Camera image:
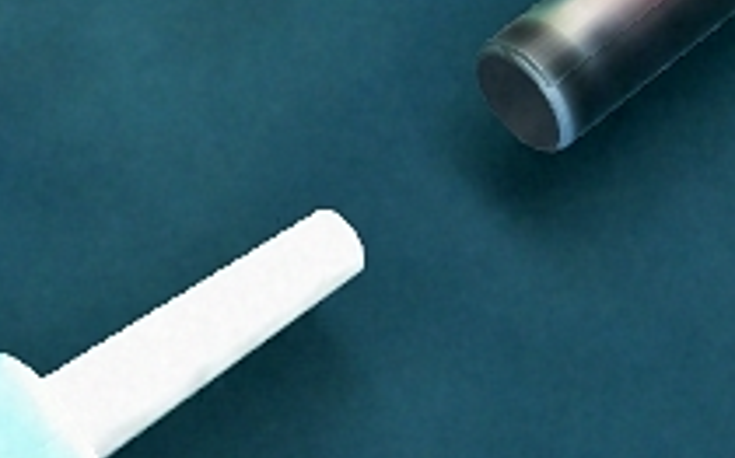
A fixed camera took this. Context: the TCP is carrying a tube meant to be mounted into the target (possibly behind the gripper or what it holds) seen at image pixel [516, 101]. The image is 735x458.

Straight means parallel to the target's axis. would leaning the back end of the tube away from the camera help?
yes

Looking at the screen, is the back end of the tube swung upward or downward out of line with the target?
upward
